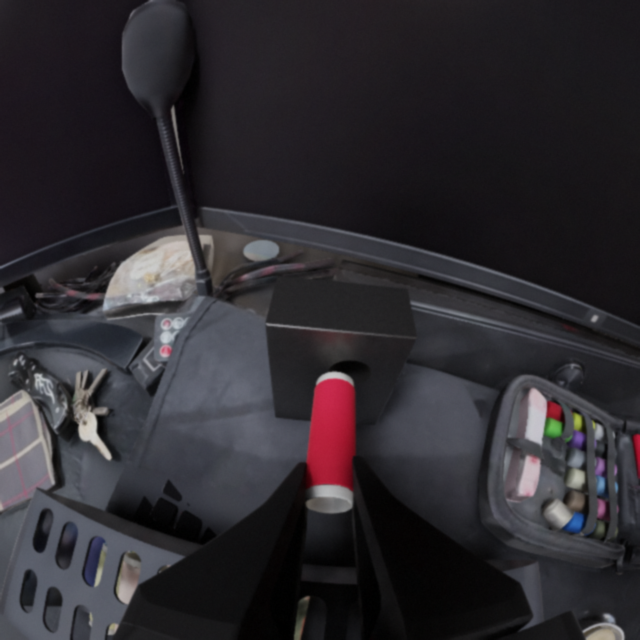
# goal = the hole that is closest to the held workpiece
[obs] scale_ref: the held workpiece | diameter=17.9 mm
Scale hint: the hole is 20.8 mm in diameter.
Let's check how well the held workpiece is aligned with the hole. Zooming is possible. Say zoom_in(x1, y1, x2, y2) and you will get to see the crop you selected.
zoom_in(240, 340, 460, 560)
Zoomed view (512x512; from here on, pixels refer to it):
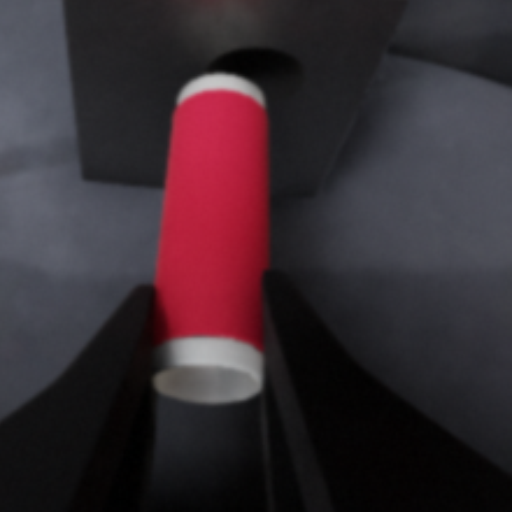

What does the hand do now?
Swing the held workpiece's rear end 11° away from the camera, pivoting on its leading end. Move the held workpiece 6.7 mm right and 5.5 mm away from the camera. Then push it straight in.
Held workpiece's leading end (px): (221, 103)
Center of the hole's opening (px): (255, 77)
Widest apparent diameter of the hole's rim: 101 px
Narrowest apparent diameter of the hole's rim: 57 px
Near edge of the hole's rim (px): (257, 47)
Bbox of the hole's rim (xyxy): [205, 47, 306, 104]
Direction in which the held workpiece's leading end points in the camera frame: [0.07, -0.57, 0.82]
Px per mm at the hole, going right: 4.8

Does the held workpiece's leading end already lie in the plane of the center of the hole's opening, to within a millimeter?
No
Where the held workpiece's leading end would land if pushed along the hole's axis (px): (223, 61)
